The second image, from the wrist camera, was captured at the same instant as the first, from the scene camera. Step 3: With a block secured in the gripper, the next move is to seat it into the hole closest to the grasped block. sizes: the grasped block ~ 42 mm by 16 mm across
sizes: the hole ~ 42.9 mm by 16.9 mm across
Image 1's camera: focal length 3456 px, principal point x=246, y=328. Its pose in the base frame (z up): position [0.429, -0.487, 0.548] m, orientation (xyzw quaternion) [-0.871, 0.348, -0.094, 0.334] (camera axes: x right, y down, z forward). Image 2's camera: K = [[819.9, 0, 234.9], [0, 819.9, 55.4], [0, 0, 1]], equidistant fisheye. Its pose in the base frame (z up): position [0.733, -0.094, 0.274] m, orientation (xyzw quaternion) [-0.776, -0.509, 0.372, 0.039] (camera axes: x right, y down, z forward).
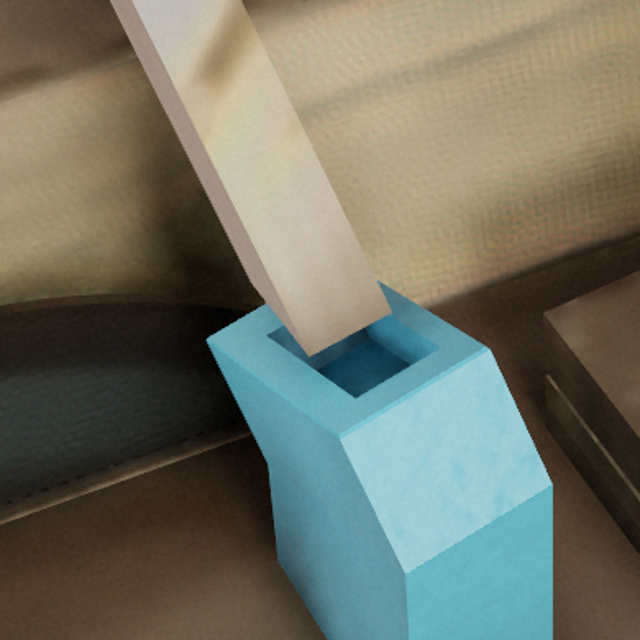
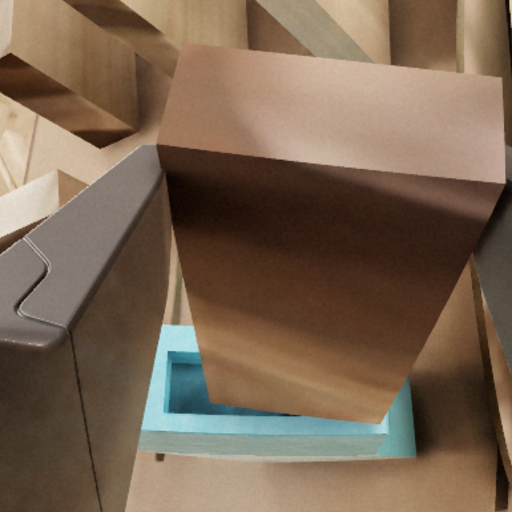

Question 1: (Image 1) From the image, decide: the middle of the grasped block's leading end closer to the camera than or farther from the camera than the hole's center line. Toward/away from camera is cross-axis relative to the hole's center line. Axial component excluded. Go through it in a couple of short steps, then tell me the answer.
Image 1: leading end at x=319, y=297, hole at x=350, y=341
Image 2: leading end at x=299, y=384, hole at x=249, y=384
Let g be the gap along the axis, d the offset away from image 1's camera, and s the offset to the right in image 1
s ≈ -1.6 mm
In image 1 it looks 9.3 mm out along the axis: 0.92 g + 0.39 d = 9.3
In image 2 it looks 12.3 mm across the axis (right is positive): 0.96 d - 0.29 s = 12.3
Solving: g = 4.9 mm, d = 12.3 mm
Answer: farther
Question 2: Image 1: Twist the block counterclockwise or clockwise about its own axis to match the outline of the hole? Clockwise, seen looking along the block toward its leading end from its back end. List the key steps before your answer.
Across its leading end, its midline runs from x=279, y=319 to x=360, y=275
Matched to the hole, that would run from x=281, y=320 to x=358, y=274
So it's rolled about 7° clockwise
Answer: counterclockwise
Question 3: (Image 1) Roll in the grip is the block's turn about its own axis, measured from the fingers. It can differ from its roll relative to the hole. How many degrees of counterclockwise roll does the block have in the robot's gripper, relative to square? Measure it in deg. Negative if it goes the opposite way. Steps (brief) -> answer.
Across its leading end, its midline runs from x=279, y=319 to x=360, y=275
Square in the fingers, that would run from x=282, y=321 to x=357, y=274
So it's rolled about 10° clockwise
Answer: -10
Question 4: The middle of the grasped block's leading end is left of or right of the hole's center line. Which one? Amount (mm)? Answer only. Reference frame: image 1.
left, 1.6 mm
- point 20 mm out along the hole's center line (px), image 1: x=304, y=243
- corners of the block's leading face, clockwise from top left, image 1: x=251, y=283, x=329, y=241, x=392, y=312, x=309, y=357
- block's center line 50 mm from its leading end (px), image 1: x=199, y=52
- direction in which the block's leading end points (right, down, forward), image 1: [0.42, 0.83, 0.38]
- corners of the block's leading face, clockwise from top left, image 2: x=221, y=343, x=386, y=364, x=380, y=424, x=210, y=402
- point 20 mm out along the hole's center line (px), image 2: x=248, y=361
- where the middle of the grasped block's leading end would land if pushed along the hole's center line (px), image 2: x=298, y=389
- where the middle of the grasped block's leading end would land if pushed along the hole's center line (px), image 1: x=330, y=320
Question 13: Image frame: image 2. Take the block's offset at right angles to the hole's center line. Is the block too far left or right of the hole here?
right
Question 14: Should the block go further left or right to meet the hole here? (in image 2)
left
